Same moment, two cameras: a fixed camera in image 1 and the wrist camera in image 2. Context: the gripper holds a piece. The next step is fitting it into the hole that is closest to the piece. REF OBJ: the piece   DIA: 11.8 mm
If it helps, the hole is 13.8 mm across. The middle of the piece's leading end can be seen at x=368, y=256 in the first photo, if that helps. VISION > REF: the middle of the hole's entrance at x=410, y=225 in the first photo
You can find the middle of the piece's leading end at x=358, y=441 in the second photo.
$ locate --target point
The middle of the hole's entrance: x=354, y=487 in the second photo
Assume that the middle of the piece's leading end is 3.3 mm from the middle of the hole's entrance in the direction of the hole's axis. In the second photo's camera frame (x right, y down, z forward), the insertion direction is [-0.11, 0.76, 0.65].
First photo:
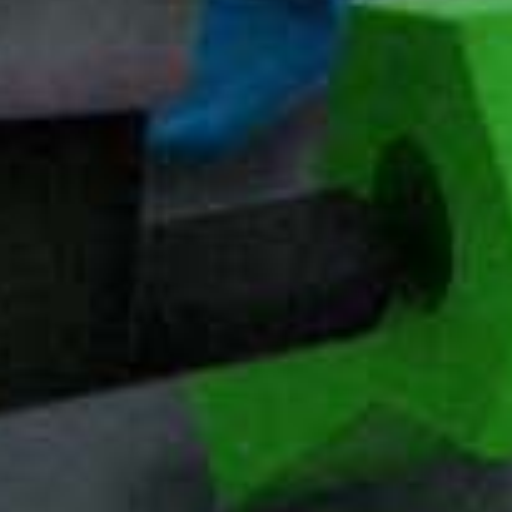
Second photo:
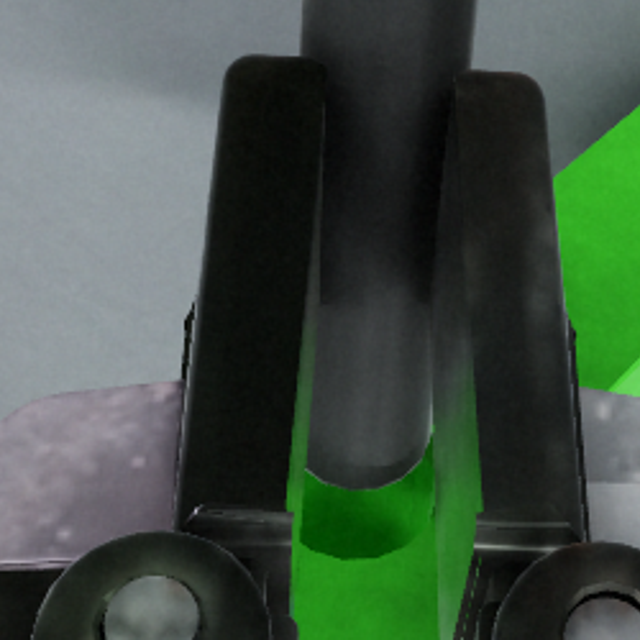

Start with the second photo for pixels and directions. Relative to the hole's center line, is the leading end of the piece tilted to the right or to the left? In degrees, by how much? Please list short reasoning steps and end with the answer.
Leading end at x=358, y=441
30 mm back along its center line: x=376, y=187
If it were straight, that would be at x=382, y=190
The difference has a component of 6.4 px to the left
At about 13.63 px/mm, that's 6.4 / 13.63 = 0.5 mm
Its tail end leans asin(0.5 / 30) = 1° that way, so its leading end points to the right
Answer: 1° right

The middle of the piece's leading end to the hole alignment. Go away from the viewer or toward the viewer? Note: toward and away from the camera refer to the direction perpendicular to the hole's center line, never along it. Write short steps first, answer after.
The second photo: leading end at x=358, y=441, hole at x=354, y=487
The first photo: leading end at x=368, y=256, hole at x=410, y=225
Let g be the gap along the axis, d the offset away from the second photo's camera, and s the offset to the right in the second photo
s ≈ 0.0 mm
In the second photo it looks 3.8 mm out along the axis: 0.58 g + 0.81 d = 3.8
In the first photo it looks 3.6 mm out along the axis: 0.91 g + 0.26 d + 0.33 s = 3.6
Solving: g = 3.3 mm, d = 2.3 mm
Answer: Toward

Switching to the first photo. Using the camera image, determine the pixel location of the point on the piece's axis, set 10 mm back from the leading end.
x=249, y=280

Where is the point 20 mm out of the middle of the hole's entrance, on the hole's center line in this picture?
x=165, y=268

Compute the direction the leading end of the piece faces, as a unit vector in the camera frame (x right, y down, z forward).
[0.89, -0.22, 0.40]

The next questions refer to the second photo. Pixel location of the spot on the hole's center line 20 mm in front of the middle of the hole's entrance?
x=368, y=332

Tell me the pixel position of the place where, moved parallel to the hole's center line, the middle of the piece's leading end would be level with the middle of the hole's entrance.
x=356, y=465

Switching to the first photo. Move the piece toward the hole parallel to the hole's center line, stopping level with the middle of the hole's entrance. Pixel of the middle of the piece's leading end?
x=407, y=249

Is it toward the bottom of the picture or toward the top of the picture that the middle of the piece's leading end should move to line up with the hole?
Up

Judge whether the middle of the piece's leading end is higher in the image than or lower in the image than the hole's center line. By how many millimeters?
1.8 mm lower

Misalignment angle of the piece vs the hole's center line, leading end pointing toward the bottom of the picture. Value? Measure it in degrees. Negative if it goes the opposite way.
-1

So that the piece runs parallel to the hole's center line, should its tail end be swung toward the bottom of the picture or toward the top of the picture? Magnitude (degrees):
1° up
